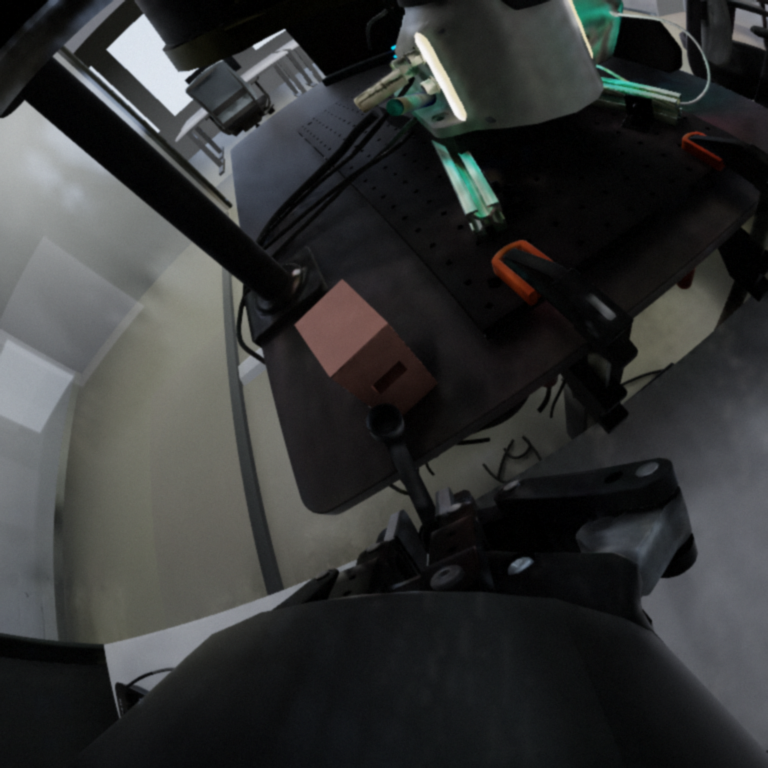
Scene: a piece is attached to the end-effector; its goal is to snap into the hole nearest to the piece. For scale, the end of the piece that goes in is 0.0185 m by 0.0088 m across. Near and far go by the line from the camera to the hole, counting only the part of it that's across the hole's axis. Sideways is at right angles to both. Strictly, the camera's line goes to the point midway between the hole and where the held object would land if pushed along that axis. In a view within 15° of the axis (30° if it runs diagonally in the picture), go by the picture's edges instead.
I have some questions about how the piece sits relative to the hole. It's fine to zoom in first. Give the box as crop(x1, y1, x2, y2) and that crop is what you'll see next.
crop(280, 330, 490, 540)
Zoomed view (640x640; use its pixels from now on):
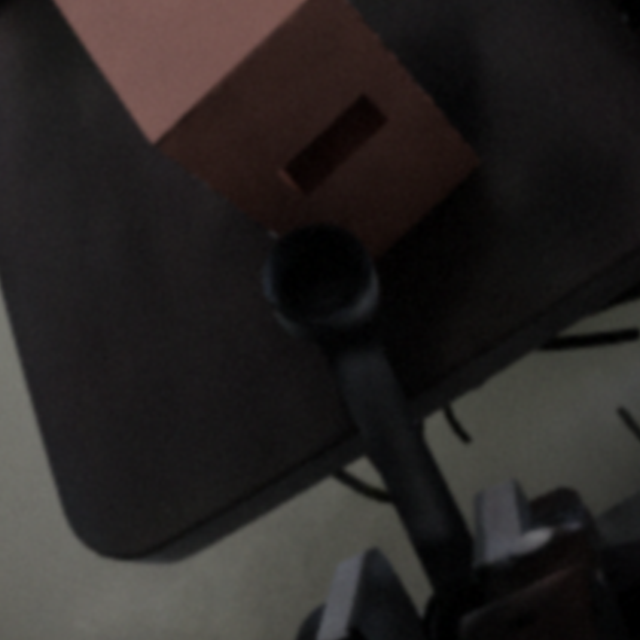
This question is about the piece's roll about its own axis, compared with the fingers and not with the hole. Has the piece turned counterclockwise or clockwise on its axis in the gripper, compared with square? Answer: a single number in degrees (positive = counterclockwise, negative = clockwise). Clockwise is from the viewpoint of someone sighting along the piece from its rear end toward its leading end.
-9
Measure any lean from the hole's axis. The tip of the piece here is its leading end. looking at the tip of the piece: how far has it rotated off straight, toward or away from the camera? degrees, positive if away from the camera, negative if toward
-4°
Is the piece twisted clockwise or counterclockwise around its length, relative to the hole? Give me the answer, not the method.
Clockwise
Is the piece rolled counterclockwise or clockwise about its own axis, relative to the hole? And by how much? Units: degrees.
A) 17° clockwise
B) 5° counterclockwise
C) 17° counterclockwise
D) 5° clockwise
A
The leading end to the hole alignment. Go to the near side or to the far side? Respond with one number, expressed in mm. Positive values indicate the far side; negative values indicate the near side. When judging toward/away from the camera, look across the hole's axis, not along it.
-4.2
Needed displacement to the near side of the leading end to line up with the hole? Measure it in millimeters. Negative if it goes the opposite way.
4.2
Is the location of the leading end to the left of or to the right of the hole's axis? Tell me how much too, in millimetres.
Left, 14.8 mm
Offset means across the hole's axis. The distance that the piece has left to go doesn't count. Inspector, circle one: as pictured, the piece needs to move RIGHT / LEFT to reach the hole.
Right
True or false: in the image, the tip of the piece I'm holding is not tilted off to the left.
True
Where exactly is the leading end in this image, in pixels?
(300, 239)
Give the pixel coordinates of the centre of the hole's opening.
(334, 146)
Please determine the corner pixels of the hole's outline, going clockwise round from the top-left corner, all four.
(276, 173), (363, 92), (389, 120), (305, 197)
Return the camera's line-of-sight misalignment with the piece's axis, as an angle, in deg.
60°
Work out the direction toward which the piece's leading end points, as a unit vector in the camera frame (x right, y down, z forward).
[-0.38, -0.75, 0.54]
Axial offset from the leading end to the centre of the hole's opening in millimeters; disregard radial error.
8.0 mm
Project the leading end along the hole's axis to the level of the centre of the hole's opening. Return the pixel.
(277, 210)
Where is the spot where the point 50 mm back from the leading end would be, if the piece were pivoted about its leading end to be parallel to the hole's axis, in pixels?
(467, 454)
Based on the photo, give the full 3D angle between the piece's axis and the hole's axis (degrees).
11°
